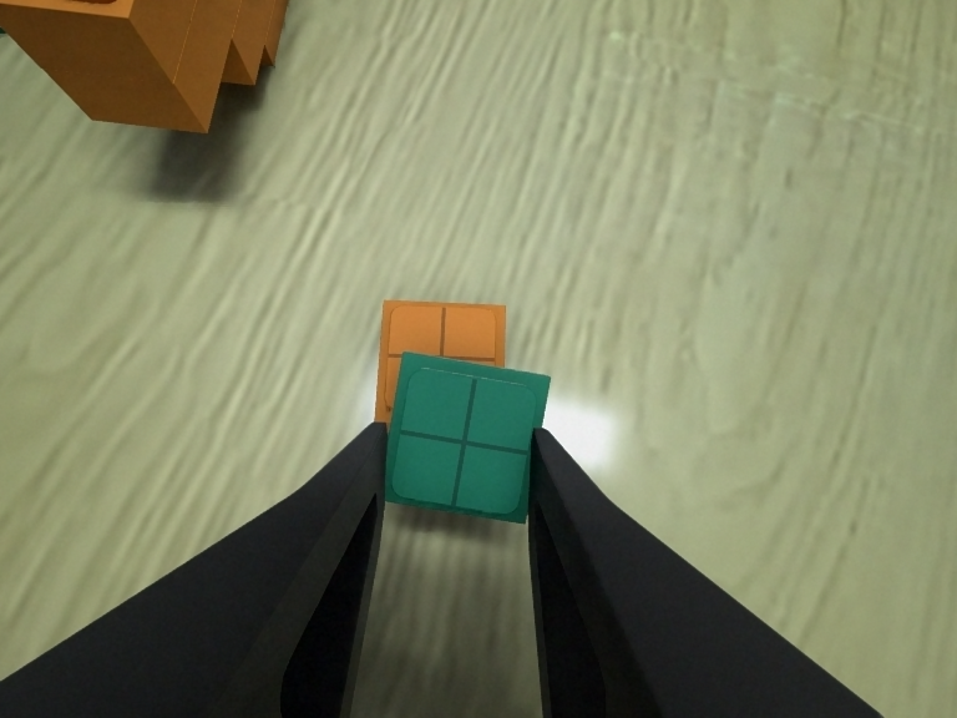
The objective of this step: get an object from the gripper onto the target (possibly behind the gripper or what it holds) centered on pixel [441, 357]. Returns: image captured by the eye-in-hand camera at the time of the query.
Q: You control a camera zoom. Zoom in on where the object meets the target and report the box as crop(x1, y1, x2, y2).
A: crop(310, 230, 730, 650)
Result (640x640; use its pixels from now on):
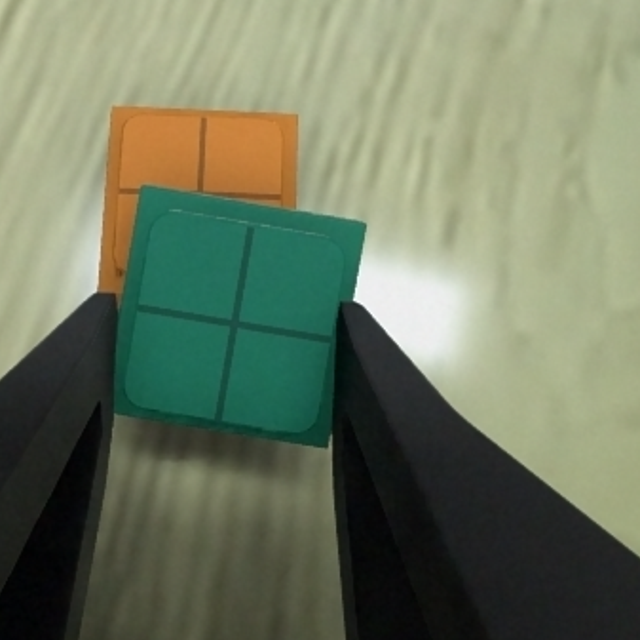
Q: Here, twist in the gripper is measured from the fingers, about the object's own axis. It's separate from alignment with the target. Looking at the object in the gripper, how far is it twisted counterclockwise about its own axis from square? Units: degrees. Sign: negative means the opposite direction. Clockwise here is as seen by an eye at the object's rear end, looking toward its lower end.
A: -7.4
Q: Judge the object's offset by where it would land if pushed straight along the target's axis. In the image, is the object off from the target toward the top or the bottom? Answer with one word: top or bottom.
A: bottom
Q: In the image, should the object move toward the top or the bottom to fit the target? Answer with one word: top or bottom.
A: top
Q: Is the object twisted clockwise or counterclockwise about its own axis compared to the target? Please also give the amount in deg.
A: Clockwise, 7.4°
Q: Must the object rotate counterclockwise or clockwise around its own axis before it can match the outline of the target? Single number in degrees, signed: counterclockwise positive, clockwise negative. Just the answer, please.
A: 7.4
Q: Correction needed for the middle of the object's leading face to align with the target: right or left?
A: Left
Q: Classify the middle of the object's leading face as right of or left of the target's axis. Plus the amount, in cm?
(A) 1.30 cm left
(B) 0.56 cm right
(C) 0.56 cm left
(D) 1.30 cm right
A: B
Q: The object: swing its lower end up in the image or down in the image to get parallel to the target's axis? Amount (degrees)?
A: Down, 15.1°
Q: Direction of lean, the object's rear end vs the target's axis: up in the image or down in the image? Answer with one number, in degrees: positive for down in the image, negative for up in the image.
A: 15.1
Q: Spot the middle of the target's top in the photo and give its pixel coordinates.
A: x=200, y=194
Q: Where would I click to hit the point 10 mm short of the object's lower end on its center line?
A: x=234, y=318
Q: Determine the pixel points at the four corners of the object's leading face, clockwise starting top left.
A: x=147, y=184, x=357, y=220, x=321, y=429, x=112, y=395
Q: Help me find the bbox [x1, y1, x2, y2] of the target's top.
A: [109, 110, 286, 281]
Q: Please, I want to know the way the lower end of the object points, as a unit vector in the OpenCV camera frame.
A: [-0.02, -0.02, 1.00]
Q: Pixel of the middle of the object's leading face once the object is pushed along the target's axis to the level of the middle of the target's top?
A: x=234, y=311
